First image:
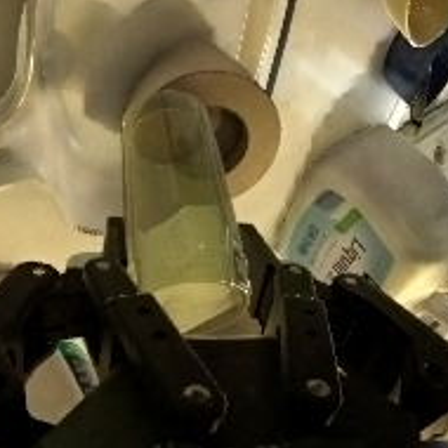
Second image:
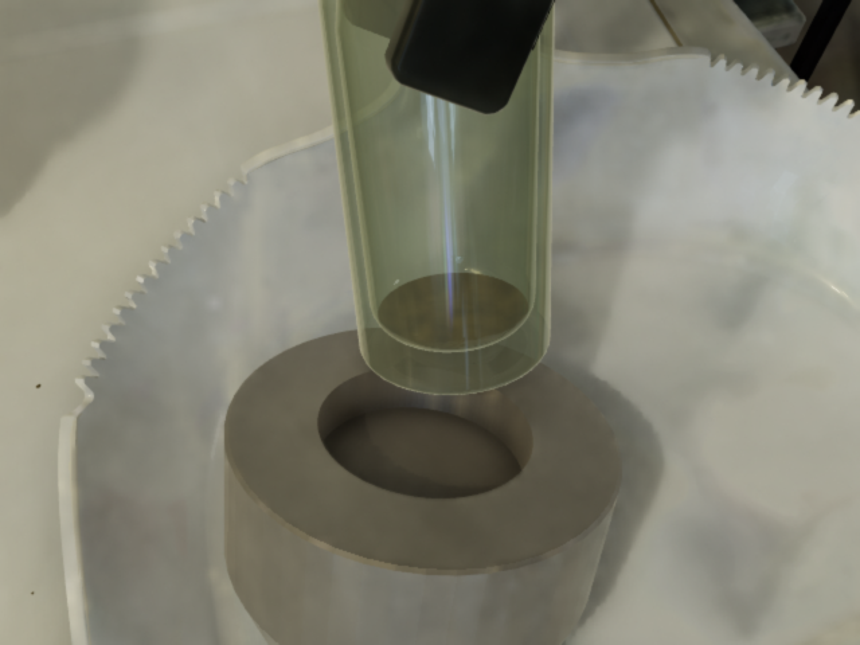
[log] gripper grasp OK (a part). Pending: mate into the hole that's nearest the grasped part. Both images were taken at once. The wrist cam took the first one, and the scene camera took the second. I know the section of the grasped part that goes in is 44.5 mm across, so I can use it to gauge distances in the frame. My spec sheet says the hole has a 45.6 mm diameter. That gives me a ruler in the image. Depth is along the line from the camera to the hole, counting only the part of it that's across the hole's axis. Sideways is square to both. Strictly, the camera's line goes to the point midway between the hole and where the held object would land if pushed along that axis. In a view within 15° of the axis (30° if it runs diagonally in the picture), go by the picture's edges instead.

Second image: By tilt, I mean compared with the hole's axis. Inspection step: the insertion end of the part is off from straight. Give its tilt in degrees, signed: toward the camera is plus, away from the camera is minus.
-2.9°
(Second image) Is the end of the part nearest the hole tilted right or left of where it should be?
right
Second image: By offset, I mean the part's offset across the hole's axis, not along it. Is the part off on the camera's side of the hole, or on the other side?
the other side
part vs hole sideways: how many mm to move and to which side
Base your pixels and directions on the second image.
3.6 mm, left
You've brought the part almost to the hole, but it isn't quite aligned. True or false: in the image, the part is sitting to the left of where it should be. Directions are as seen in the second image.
False
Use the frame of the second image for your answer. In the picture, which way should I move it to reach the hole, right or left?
left
